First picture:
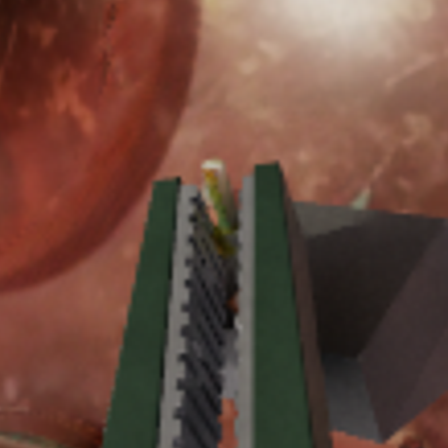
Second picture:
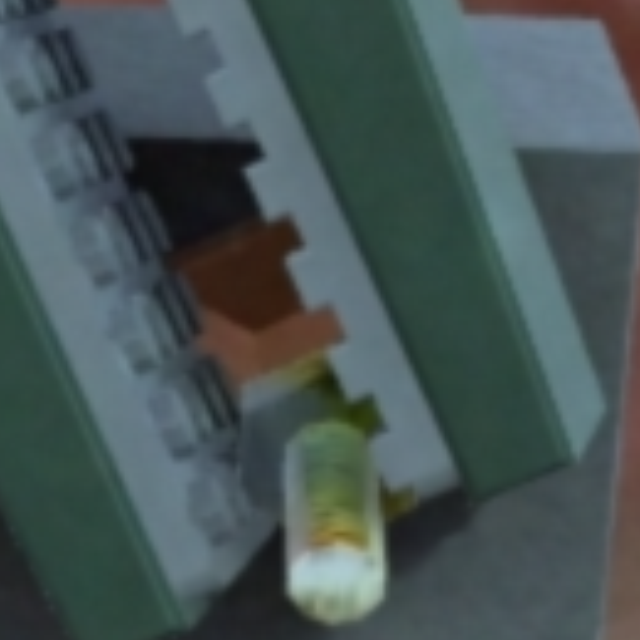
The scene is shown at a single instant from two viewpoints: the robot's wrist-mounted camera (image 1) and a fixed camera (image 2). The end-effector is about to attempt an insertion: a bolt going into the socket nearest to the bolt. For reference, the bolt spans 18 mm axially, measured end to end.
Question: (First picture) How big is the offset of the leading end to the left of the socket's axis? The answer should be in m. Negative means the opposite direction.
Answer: 0.0005
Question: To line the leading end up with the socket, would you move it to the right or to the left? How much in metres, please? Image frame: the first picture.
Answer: 0.0005 m right
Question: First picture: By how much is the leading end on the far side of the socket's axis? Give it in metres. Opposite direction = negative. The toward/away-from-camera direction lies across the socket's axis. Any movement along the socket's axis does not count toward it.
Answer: 0.0016
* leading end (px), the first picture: (236, 244)
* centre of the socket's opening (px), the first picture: (257, 298)
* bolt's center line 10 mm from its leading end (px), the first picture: (221, 199)
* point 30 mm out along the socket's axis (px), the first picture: (212, 162)
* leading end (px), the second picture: (326, 430)
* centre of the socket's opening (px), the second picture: (276, 318)
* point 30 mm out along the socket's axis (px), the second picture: (328, 578)
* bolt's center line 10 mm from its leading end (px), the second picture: (342, 513)
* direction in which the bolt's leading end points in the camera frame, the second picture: [-0.01, -0.39, 0.92]
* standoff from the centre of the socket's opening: 0.0118 m
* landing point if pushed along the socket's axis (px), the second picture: (306, 334)
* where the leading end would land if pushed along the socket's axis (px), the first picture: (253, 295)
